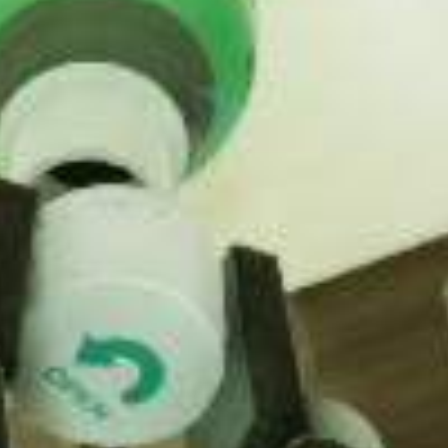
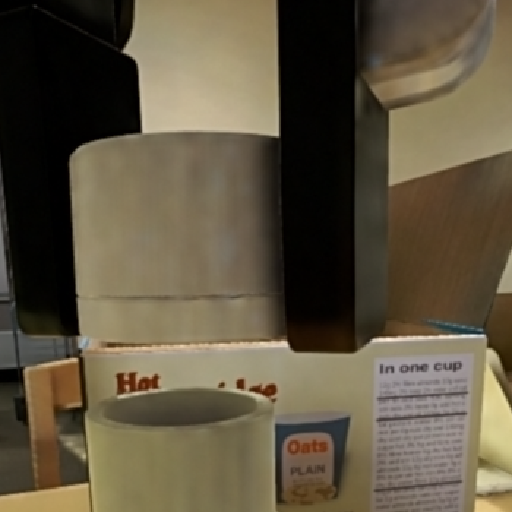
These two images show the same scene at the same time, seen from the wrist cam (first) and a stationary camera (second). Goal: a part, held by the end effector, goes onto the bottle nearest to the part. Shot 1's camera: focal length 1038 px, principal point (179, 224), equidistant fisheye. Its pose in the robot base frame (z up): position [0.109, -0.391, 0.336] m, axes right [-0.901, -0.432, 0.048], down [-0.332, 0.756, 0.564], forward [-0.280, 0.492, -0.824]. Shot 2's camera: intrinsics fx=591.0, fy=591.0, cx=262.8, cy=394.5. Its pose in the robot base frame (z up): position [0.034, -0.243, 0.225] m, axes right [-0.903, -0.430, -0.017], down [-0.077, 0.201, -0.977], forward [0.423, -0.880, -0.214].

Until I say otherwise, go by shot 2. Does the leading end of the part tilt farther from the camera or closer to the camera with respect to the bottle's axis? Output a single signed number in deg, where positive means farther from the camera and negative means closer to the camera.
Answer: 0
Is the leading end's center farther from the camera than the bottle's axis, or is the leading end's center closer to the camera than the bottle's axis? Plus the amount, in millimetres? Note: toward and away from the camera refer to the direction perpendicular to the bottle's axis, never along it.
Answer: closer, 3 mm
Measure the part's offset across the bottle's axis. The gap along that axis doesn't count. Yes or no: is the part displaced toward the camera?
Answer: Yes
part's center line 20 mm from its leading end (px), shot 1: (112, 368)
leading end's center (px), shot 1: (114, 274)
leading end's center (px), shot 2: (205, 328)
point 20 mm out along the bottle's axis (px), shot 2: (173, 253)
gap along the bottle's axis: 11 mm
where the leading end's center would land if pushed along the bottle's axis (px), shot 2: (208, 408)
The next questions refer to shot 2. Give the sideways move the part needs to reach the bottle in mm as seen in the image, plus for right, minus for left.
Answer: -4 mm
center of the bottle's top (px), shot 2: (181, 405)
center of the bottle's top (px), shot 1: (87, 220)
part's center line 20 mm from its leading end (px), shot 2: (197, 162)
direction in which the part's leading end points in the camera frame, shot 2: [0.02, 0.98, 0.22]
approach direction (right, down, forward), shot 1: [-0.05, -0.56, 0.82]
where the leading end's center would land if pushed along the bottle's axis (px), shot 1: (114, 232)
